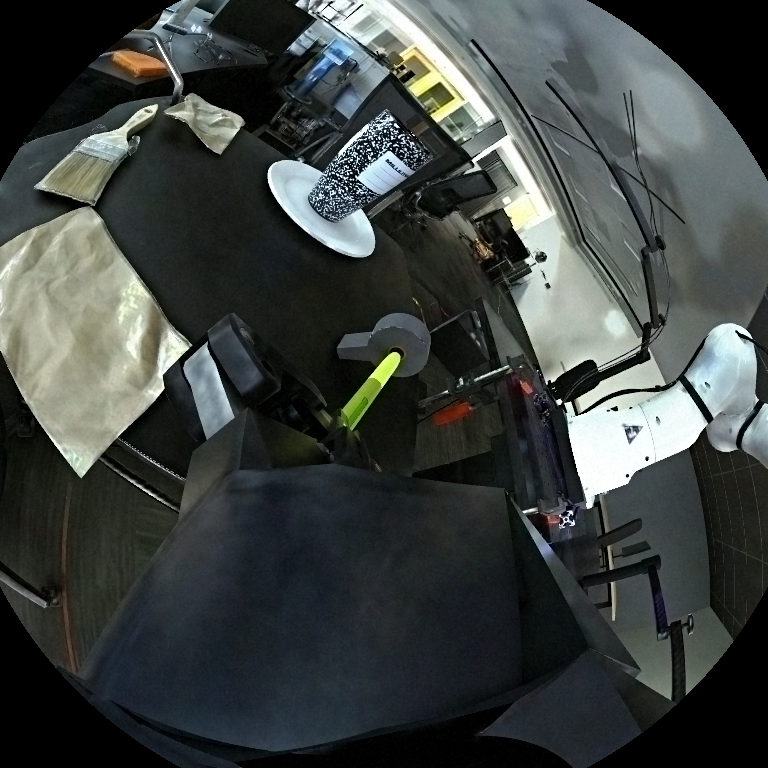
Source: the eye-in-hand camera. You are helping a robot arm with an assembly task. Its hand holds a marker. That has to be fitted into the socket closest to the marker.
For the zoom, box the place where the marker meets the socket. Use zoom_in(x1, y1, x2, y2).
zoom_in(340, 320, 440, 420)
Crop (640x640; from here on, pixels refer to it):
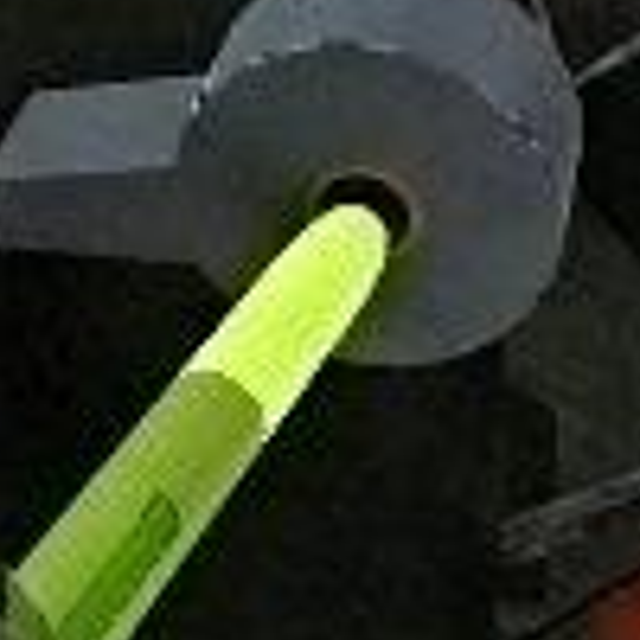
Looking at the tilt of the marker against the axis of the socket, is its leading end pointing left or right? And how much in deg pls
right, 9.7°
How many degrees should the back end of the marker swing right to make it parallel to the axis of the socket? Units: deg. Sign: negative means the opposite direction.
+9.7
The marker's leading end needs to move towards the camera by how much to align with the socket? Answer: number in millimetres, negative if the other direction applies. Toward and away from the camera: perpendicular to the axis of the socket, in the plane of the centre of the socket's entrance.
+0.7
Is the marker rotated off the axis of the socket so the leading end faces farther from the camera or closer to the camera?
farther
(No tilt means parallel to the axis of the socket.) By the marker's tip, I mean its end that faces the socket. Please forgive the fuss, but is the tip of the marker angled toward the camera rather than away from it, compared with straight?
No
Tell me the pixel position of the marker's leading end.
(356, 233)
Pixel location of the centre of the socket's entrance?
(363, 215)
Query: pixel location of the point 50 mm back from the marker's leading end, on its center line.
(217, 413)
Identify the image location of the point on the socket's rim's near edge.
(375, 178)
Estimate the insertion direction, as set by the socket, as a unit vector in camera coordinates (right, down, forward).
[0.23, -0.66, 0.72]
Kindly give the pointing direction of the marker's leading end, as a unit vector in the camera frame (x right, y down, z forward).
[0.35, -0.48, 0.81]
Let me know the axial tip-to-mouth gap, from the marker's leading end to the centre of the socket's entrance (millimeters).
3.4 mm
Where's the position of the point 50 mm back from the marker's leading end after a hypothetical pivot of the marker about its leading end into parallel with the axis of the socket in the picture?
(270, 491)
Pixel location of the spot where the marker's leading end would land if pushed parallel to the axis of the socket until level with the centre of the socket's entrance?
(362, 218)
